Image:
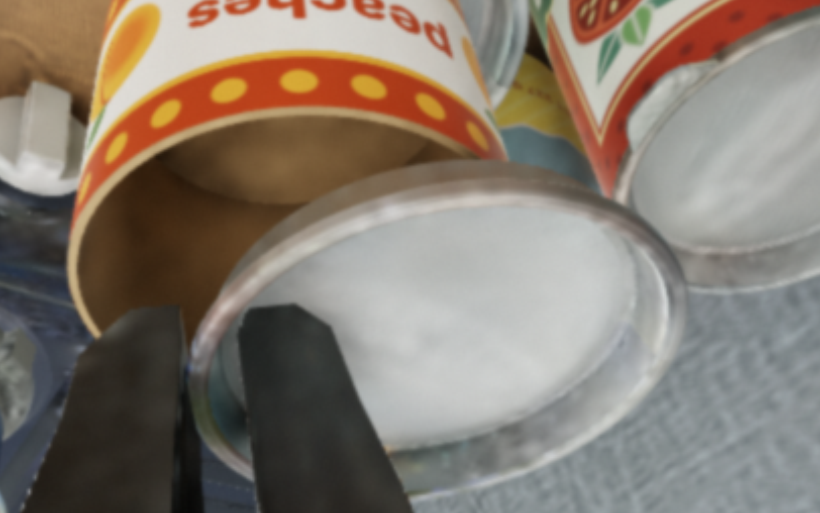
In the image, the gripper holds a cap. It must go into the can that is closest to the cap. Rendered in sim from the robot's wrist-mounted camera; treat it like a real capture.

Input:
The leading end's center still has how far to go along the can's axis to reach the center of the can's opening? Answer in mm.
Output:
8.5 mm
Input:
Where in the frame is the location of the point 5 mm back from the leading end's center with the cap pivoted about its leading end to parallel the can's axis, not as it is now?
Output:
x=433, y=354
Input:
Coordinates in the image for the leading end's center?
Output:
x=427, y=325
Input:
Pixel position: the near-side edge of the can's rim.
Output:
x=268, y=112
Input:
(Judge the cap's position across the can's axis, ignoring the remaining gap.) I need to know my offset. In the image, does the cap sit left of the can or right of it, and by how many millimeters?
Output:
Right of it, 16.5 mm
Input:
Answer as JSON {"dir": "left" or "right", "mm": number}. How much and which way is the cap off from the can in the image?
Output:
{"dir": "right", "mm": 16.5}
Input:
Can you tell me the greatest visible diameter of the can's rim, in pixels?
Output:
446 px
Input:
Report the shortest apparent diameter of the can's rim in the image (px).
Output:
293 px
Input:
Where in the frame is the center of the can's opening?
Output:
x=305, y=286
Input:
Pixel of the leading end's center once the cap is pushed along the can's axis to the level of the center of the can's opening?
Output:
x=419, y=279
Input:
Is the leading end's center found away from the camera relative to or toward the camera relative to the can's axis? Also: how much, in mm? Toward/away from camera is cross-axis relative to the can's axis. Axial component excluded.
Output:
Away, 1.8 mm
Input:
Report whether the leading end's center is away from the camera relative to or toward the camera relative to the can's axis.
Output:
Away
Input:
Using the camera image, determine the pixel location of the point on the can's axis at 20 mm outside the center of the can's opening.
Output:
x=314, y=403
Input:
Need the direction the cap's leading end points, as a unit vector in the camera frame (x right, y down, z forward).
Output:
[-0.16, -0.74, 0.66]
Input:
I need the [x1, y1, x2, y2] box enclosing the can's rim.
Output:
[76, 112, 521, 406]
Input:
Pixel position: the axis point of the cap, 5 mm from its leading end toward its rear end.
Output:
x=435, y=353
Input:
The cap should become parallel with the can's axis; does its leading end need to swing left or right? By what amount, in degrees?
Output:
Right, 4°
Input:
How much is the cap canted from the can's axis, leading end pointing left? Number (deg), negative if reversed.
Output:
4
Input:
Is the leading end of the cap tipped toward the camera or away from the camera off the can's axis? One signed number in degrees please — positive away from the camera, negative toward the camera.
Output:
1
